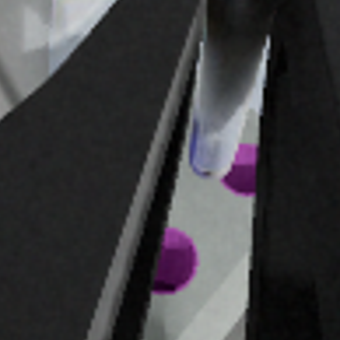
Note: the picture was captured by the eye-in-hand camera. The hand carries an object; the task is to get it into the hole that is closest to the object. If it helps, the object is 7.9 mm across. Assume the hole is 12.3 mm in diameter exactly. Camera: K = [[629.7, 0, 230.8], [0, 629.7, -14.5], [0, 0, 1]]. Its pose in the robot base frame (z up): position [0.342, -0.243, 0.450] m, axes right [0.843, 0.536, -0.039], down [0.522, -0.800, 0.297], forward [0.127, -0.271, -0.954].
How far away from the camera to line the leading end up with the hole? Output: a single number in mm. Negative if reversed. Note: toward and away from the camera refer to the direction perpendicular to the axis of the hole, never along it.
-6
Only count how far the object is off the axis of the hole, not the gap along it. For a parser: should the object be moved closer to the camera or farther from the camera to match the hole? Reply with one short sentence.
It should be moved closer to the camera.
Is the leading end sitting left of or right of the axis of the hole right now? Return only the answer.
right
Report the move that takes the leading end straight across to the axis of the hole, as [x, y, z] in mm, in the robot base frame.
[-4.3, -4.4, 5.2]
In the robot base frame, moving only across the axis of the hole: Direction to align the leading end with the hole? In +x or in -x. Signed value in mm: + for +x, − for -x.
-4
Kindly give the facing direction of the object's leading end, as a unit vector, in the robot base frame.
[0.33, -0.74, -0.58]
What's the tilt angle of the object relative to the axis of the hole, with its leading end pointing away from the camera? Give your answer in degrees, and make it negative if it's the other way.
+12
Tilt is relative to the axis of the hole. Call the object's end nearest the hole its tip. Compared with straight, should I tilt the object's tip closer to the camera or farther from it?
Closer to the camera.
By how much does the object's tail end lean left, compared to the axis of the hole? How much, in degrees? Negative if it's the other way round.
0
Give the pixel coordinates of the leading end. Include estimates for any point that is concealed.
[210, 158]
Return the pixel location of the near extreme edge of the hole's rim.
[159, 291]
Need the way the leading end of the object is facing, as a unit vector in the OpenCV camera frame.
[-0.10, 0.59, 0.80]
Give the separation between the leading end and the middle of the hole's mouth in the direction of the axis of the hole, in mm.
29 mm
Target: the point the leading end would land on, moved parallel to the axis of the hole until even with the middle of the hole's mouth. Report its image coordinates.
[196, 236]
